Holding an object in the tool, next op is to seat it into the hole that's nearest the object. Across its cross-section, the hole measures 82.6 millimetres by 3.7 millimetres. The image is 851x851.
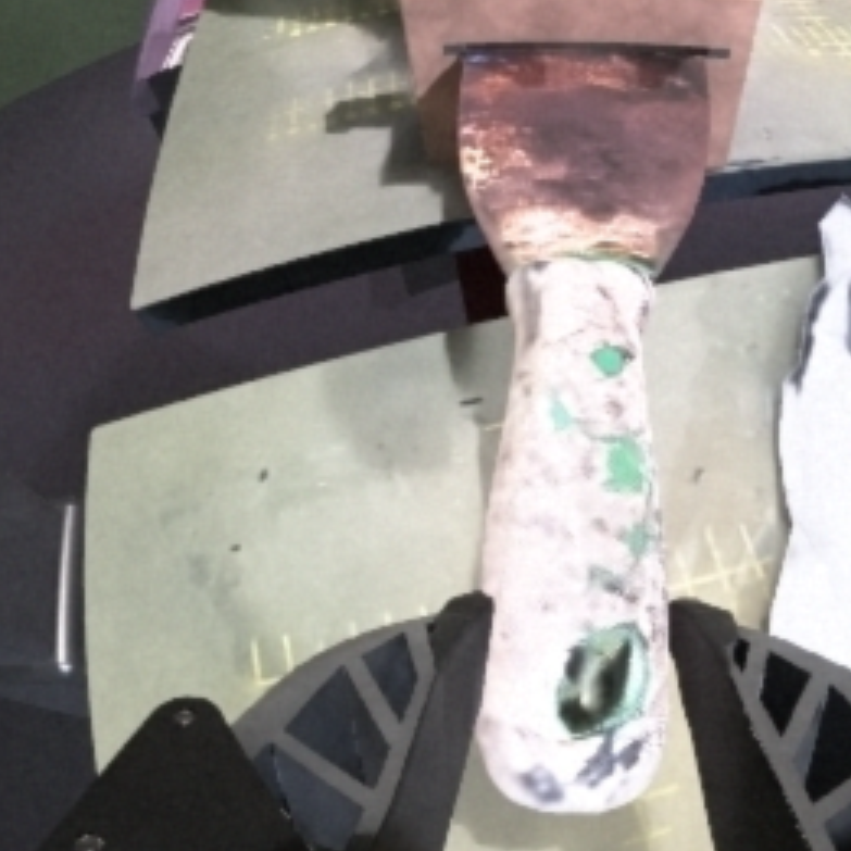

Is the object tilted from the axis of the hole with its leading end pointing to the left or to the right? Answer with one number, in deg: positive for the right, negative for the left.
1
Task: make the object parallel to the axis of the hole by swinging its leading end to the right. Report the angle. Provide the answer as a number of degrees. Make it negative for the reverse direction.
-1
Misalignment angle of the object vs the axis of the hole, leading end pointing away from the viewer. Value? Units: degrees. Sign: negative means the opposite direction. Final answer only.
1
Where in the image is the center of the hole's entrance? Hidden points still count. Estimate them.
[587, 46]
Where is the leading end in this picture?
[586, 51]
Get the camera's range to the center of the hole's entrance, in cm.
24.3 cm
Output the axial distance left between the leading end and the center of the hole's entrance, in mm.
2.7
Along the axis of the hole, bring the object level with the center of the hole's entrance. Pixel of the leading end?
[586, 47]
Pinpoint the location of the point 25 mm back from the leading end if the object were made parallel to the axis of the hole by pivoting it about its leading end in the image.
[587, 91]
